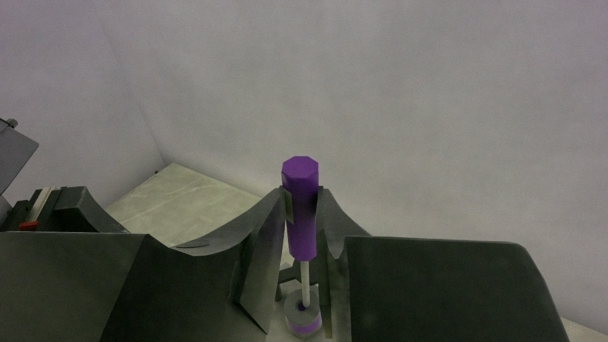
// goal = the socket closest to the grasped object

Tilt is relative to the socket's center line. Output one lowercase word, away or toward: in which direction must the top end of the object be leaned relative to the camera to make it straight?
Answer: away
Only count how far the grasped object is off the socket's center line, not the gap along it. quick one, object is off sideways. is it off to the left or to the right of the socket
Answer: to the right
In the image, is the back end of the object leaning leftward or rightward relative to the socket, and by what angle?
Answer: Rightward, 3°
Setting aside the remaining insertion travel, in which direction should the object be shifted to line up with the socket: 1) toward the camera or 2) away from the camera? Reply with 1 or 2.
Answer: 2
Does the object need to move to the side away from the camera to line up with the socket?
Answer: Yes
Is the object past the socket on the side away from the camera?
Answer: No
